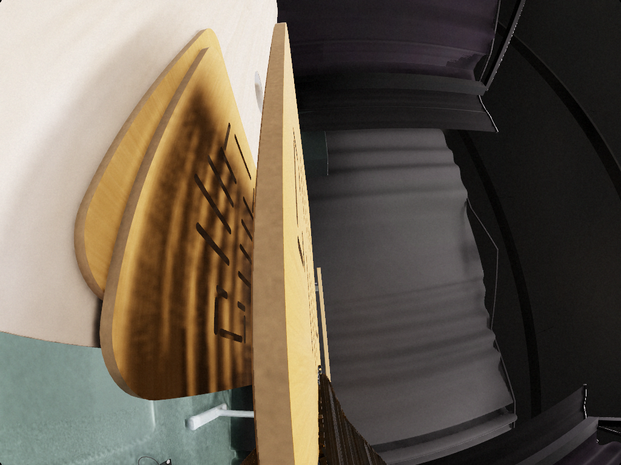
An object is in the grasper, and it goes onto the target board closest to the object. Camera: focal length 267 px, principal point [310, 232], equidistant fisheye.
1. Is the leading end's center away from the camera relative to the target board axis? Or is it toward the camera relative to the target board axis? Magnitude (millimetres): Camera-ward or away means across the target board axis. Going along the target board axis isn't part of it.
toward, 16.5 mm
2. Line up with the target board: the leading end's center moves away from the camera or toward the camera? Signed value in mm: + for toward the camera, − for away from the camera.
-16.5
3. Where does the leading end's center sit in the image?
[298, 255]
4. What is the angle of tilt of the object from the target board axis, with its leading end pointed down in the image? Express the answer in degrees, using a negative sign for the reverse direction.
0
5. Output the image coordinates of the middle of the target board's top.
[235, 235]
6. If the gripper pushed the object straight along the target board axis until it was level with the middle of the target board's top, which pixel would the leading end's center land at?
[226, 261]
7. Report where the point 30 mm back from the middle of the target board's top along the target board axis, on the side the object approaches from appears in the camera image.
[297, 229]
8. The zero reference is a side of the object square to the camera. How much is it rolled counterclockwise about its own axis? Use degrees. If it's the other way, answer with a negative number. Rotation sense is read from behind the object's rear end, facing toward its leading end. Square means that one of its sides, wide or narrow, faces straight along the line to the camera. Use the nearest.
-24
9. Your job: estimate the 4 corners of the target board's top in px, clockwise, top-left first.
[215, 36], [267, 199], [269, 380], [108, 405]
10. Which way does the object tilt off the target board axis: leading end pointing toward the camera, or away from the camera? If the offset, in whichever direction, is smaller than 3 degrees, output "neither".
neither
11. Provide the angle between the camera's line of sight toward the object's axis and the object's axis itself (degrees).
86 degrees
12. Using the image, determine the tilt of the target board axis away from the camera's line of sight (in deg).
73 degrees
